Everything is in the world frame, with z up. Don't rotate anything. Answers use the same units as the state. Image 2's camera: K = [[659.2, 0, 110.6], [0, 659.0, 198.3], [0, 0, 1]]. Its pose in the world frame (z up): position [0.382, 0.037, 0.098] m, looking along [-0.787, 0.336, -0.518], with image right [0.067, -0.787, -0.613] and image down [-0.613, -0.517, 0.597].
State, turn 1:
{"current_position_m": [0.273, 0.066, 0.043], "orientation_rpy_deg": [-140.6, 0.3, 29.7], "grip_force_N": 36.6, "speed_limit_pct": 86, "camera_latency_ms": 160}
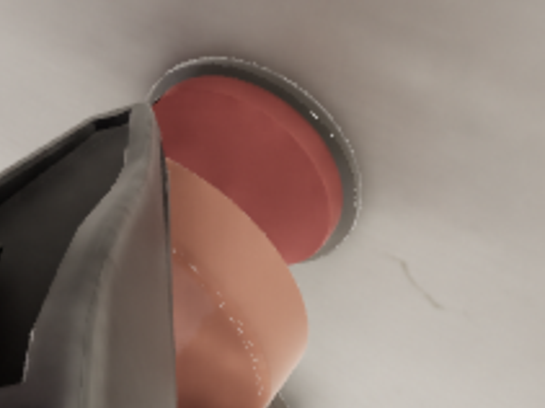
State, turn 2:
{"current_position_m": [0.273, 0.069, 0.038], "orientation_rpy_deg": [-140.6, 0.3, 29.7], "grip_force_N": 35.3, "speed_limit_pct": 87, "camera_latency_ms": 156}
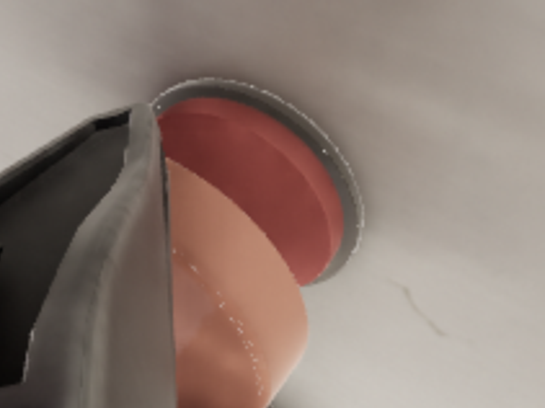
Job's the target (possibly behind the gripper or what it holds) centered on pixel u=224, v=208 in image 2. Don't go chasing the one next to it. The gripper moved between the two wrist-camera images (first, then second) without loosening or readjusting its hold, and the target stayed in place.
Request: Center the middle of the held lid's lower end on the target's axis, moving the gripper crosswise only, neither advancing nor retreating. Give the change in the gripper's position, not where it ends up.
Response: [-0.007, 0.002, 0.000]
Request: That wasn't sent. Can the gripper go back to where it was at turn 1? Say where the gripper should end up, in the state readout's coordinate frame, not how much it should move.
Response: [0.273, 0.066, 0.043]
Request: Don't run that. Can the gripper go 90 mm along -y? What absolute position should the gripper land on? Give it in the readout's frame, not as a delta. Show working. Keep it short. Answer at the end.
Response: Now at [0.273, 0.069, 0.038]
Move by [0.000, -0.090, 0.000]
x: 0.273 + 0.000 = 0.273
y: 0.069 - 0.090 = -0.021
z: 0.038 + 0.000 = 0.038
Answer: [0.273, -0.021, 0.038]
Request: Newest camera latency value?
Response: 156 ms
